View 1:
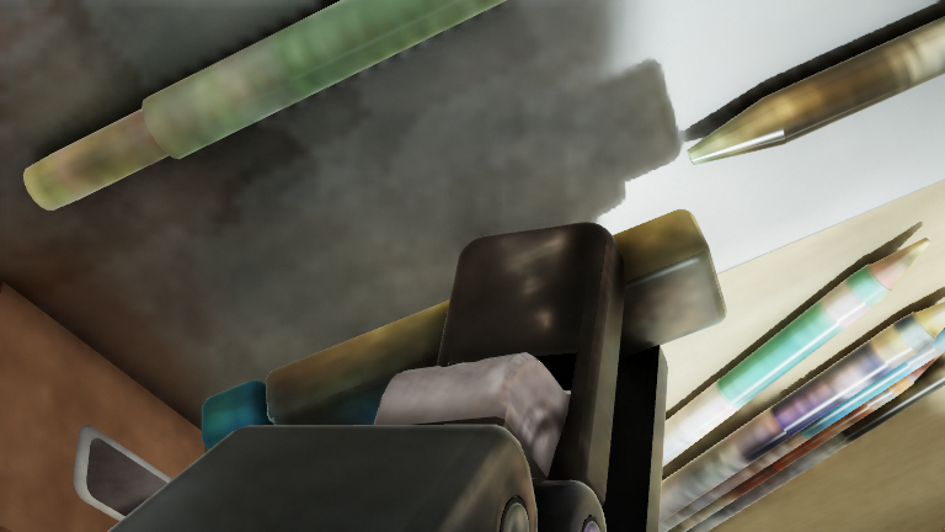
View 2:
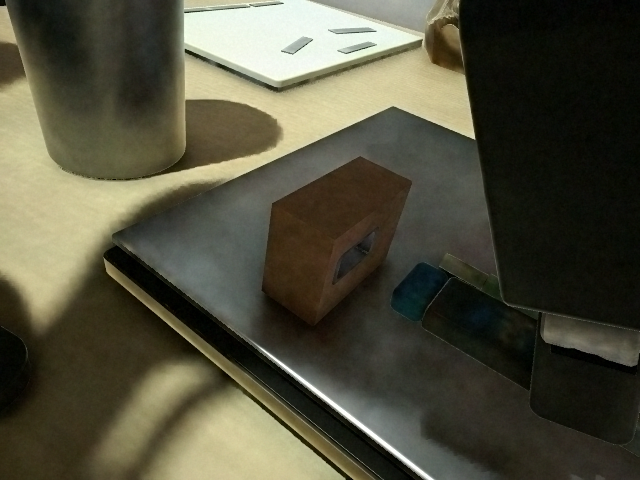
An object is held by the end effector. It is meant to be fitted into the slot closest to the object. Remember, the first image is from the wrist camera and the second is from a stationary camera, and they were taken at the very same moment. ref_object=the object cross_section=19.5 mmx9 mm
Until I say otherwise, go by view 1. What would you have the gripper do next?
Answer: Twist the object 4.3° clockwise, as seen from its tail end. Then guide it straight in.

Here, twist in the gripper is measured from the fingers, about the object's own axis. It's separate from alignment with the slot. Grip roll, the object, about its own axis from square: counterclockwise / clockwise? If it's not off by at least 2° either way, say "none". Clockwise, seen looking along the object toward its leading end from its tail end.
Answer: counterclockwise
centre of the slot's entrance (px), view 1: (134, 490)
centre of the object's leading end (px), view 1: (232, 447)
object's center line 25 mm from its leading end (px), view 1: (379, 390)
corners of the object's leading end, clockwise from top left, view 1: (195, 397), (264, 446), (267, 494), (194, 449)
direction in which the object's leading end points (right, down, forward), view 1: [-0.91, 0.37, 0.17]
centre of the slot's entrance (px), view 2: (356, 254)
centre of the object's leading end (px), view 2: (403, 282)
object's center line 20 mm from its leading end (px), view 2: (462, 315)
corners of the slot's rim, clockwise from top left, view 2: (342, 257), (376, 229), (368, 252), (335, 281)
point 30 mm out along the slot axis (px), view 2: (438, 302)
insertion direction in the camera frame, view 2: [-0.79, -0.47, 0.39]
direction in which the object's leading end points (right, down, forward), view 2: [-0.79, -0.45, 0.41]
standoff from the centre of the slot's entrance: 17.8 mm
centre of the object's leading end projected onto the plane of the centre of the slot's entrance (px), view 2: (356, 254)
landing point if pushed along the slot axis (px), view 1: (133, 489)
